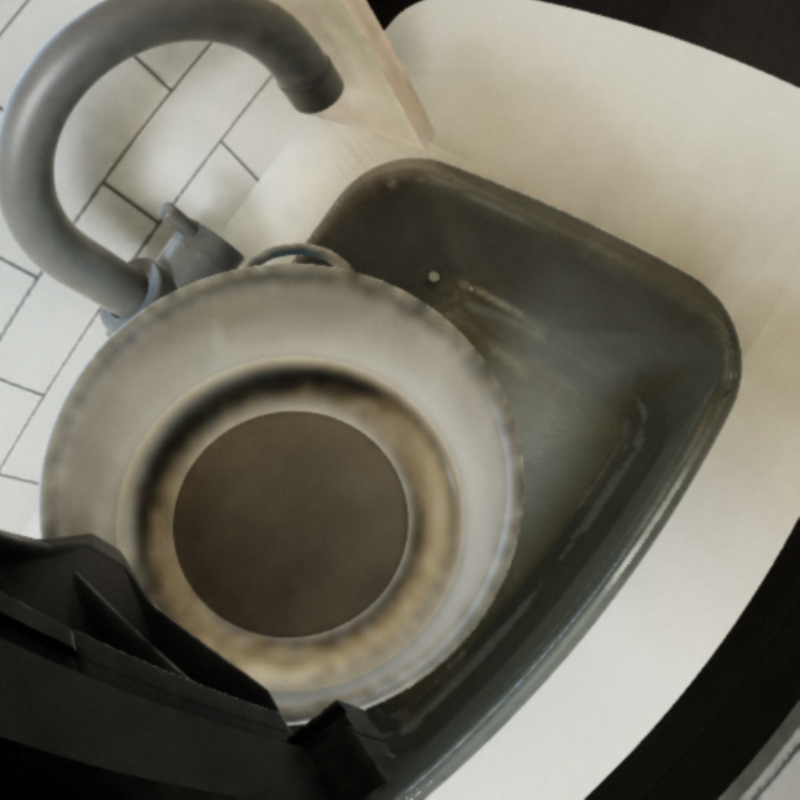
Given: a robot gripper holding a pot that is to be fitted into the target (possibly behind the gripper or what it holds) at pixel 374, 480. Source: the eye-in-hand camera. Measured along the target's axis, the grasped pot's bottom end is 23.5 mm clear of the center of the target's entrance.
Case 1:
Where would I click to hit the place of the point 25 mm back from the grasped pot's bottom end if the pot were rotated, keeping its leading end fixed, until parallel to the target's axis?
(247, 510)

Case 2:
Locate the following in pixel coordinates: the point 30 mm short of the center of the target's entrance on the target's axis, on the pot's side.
(339, 466)

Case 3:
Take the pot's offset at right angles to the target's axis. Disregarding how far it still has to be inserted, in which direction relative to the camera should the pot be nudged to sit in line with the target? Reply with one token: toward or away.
toward

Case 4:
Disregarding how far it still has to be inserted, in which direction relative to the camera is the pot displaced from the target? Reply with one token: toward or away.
away

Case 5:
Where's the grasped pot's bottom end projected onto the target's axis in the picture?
(348, 470)

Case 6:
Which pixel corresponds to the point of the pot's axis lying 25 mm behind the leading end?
(282, 496)

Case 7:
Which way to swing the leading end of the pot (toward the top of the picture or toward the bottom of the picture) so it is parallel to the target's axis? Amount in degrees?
15.8° up

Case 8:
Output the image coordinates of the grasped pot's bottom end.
(289, 519)

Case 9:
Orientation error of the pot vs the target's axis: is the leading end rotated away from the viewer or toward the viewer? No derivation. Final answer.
away

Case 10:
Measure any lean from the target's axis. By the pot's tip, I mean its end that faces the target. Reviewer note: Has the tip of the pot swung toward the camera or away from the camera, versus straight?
The tip has swung 19.9° away from the camera.

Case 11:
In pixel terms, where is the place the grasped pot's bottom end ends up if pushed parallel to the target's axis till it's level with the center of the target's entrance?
(320, 524)
